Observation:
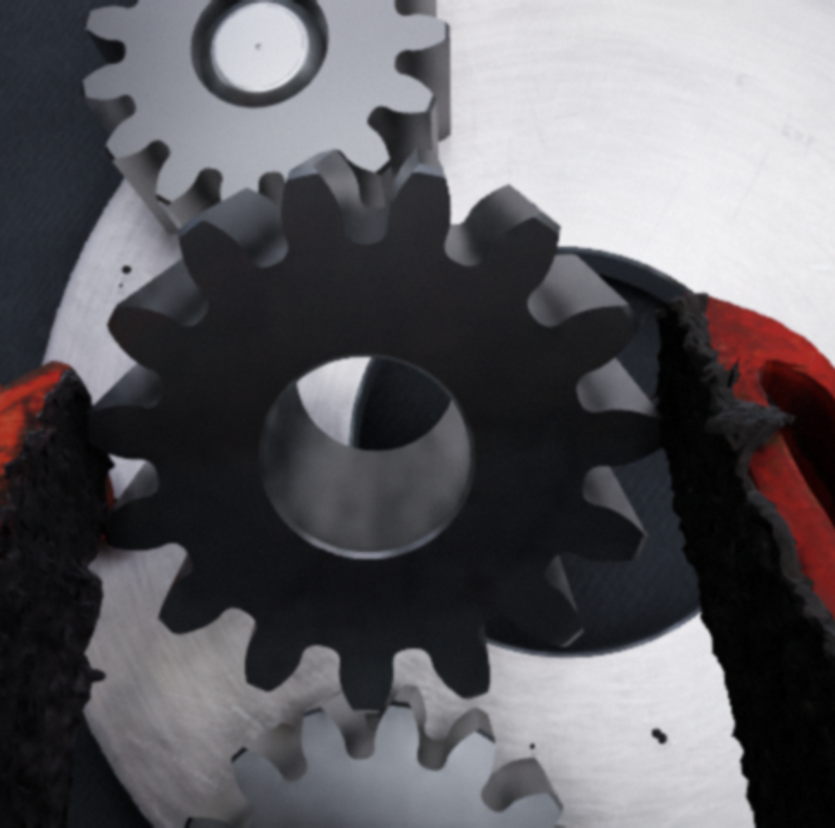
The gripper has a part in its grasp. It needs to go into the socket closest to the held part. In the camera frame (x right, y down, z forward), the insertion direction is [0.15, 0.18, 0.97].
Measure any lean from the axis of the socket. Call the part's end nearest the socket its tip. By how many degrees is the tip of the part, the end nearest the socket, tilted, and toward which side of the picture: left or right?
2° to the left

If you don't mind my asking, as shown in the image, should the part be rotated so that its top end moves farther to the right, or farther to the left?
Its top end should move 2° farther to the left.

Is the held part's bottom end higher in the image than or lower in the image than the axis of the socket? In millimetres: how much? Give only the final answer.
Higher, 2 mm

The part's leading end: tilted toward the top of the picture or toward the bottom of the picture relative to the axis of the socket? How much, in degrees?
Up, 27°

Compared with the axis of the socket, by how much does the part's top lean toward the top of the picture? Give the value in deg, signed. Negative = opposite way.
-27

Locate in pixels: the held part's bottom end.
(375, 374)

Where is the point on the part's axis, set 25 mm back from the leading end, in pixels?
(365, 458)

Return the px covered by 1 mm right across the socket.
8.3

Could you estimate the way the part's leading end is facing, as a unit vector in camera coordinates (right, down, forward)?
[0.11, -0.28, 0.95]

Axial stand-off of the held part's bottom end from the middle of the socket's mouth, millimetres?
Unclear when looking along the axis: probably 23 to 37 mm. A side view would settle it.

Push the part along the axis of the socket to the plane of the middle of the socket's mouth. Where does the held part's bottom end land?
(396, 433)

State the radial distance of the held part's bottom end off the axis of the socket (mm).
20 mm
